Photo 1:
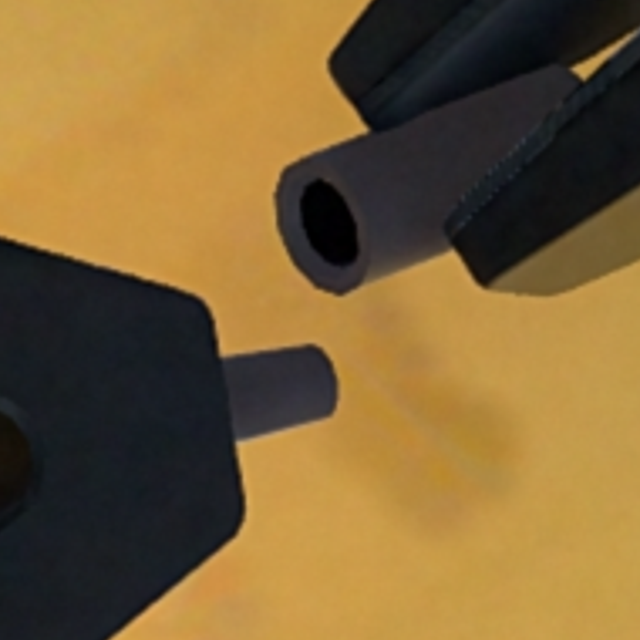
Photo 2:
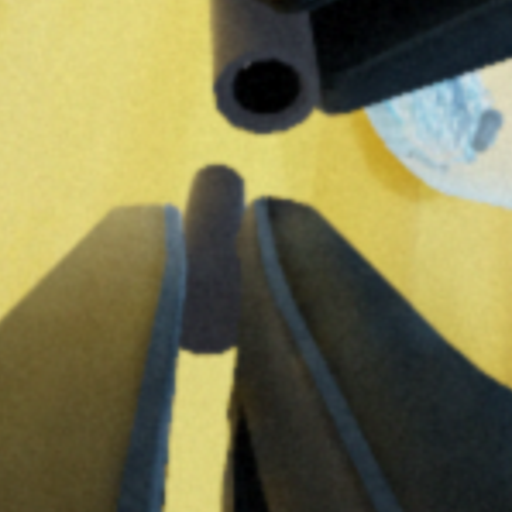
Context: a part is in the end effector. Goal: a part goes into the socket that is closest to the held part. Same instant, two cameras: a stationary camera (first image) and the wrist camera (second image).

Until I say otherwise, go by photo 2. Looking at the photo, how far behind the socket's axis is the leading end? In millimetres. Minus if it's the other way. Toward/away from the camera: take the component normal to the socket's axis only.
8.3
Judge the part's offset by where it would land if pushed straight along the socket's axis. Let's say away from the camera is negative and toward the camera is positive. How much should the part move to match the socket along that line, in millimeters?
+8.3 mm
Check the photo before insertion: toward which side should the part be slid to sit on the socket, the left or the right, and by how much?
The right, 4.3 mm
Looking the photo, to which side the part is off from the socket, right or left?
Left
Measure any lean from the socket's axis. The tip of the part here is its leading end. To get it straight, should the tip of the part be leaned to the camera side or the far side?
Lean it 9° to the camera side.
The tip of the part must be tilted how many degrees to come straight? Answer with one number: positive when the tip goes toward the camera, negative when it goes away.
+9°
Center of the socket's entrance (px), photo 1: [323, 226]
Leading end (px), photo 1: [318, 381]
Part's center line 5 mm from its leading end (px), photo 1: [246, 396]
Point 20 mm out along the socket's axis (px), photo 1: [55, 328]
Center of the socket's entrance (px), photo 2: [267, 92]
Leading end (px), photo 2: [217, 188]
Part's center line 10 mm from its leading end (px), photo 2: [210, 264]
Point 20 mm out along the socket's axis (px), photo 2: [281, 281]
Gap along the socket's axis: 1.4 mm
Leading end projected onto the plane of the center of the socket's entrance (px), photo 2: [217, 176]
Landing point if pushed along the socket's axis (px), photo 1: [336, 374]
